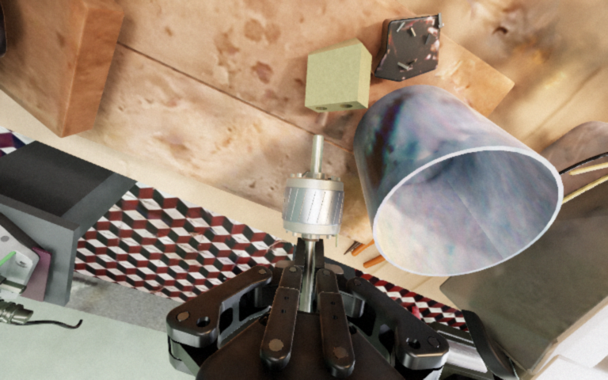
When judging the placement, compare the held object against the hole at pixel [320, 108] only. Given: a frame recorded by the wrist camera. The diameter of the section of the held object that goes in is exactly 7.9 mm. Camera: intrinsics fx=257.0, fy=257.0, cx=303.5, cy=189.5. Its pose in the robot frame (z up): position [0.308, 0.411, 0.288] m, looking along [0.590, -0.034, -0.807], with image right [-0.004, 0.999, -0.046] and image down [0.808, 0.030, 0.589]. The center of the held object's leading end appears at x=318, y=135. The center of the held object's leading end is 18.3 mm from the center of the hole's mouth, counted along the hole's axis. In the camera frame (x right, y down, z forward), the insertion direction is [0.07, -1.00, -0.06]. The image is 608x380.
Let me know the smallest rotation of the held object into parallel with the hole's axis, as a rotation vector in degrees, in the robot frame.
[0, 4, 1]
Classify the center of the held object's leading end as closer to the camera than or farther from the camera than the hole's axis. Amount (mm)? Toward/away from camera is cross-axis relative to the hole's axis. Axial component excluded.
Unclear from this view: somewhere between 3 mm farther and 16 mm farther. I'd look again from closer, or from another side.
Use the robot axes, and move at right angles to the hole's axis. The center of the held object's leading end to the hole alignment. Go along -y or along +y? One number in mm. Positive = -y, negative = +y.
0
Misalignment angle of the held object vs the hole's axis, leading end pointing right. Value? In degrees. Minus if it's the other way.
1
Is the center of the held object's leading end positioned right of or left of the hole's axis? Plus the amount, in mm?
0 mm
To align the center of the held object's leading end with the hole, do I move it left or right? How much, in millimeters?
0 mm
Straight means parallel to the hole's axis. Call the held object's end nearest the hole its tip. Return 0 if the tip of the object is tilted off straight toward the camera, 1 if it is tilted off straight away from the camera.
1
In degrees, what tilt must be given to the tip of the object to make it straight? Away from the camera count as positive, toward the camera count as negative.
-4°
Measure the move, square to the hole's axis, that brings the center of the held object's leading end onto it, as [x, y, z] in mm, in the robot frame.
[-3.7, 0.2, 5.8]
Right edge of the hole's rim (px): x=327, y=108
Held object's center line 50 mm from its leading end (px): x=313, y=202
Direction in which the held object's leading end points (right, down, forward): [0.08, -1.00, 0.01]
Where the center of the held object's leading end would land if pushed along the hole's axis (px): x=320, y=110
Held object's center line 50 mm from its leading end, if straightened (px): x=314, y=202
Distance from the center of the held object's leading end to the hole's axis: 7 mm
